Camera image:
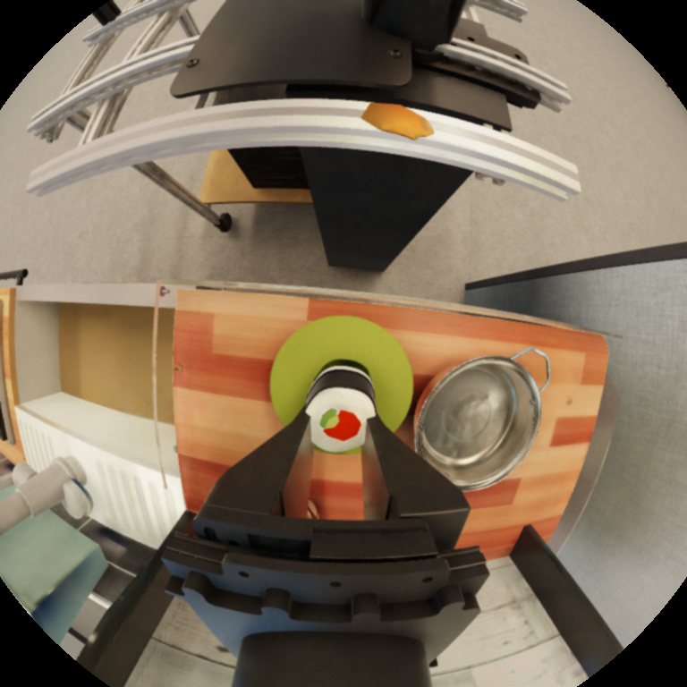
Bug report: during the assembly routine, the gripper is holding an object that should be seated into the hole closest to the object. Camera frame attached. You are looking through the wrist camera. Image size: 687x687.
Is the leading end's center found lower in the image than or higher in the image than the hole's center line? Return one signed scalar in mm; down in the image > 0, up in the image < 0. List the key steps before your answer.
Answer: Leading end at [340, 394], hole at [341, 389]
Gap along the axis ≈ 11.8 mm
Pushed straight in, it lands at [340, 389]
Its miss has a component of 0.3 px up in the image
Scale that way ≈ 1.72 px/mm
Offset = 0.3 / 1.72 = 0.2 mm
Answer: -0.2

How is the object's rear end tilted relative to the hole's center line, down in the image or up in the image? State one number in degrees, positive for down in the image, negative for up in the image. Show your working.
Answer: Leading end at [340, 394]
30 mm back along its center line: [338, 423]
If it were straight, that would be at [340, 412]
The difference has a component of 11.6 px down in the image
At about 2.2 px/mm, that's 11.6 / 2.2 = 5.3 mm
Its rear end leans asin(5.3 / 30) = 10° that way, so its leading end points up in the image
Answer: 10
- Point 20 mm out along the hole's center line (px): [341, 399]
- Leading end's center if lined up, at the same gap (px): [341, 394]
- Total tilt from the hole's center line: 10°
